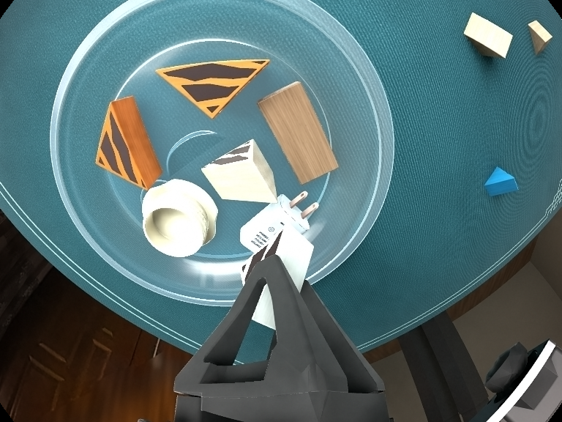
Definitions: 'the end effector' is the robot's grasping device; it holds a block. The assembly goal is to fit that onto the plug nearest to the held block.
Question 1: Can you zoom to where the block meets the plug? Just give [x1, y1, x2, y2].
[240, 180, 360, 300]
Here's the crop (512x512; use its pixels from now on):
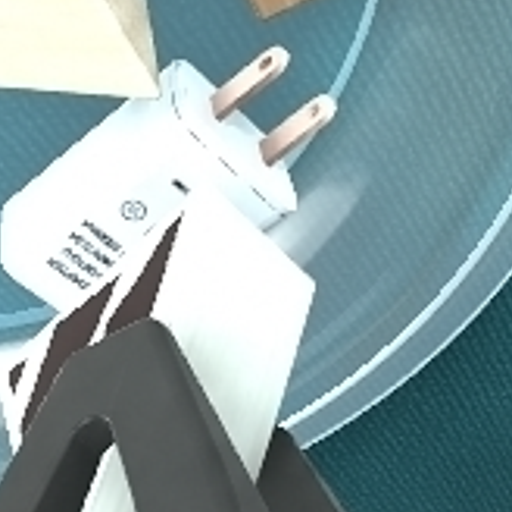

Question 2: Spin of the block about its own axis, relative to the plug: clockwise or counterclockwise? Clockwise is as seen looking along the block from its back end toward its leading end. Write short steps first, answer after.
Across its leading end, its midline runs from (59, 414) to (263, 232)
Matched to the plug, that would run from (63, 417) to (259, 229)
So it's rolled about 3° clockwise
So: clockwise

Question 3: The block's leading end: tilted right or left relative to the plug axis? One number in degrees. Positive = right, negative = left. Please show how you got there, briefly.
Leading end at (158, 327)
10 mm back along its center line: (178, 369)
If it were straight, that would be at (163, 377)
The difference has a component of 15.0 px right
At about 7.2 px/mm, that's 15.0 / 7.2 = 2.1 mm
Its back end leans asin(2.1 / 10) = 12° that way, so its leading end points left
So: -12

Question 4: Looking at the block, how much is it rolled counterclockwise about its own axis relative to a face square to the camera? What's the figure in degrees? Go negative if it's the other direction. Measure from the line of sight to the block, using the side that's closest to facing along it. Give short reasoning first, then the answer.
Across its leading end, its midline runs from (59, 414) to (263, 232)
Square to the camera, that would run from (30, 385) to (285, 267)
So it's rolled about 22° counterclockwise
So: +22

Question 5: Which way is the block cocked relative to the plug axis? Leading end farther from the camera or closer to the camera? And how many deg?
farther, 5 deg

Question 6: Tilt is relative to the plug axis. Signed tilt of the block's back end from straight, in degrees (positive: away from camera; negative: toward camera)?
-5°

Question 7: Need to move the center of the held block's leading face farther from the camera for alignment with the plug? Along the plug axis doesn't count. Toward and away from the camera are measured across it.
yes

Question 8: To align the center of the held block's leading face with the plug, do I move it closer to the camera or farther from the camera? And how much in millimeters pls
farther, 1.8 mm

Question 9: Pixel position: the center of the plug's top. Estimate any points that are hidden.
(148, 244)

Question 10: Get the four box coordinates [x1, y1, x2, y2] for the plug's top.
[1, 116, 299, 350]

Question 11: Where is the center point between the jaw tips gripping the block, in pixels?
(185, 396)

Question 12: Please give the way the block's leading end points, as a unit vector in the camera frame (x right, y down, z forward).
[-0.29, -0.43, 0.86]

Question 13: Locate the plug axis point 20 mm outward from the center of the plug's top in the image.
(157, 329)

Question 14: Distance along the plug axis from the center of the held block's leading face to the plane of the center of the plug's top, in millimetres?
21.4 mm

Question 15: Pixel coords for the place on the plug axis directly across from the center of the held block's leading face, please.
(158, 336)

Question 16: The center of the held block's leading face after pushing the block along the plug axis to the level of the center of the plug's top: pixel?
(148, 236)
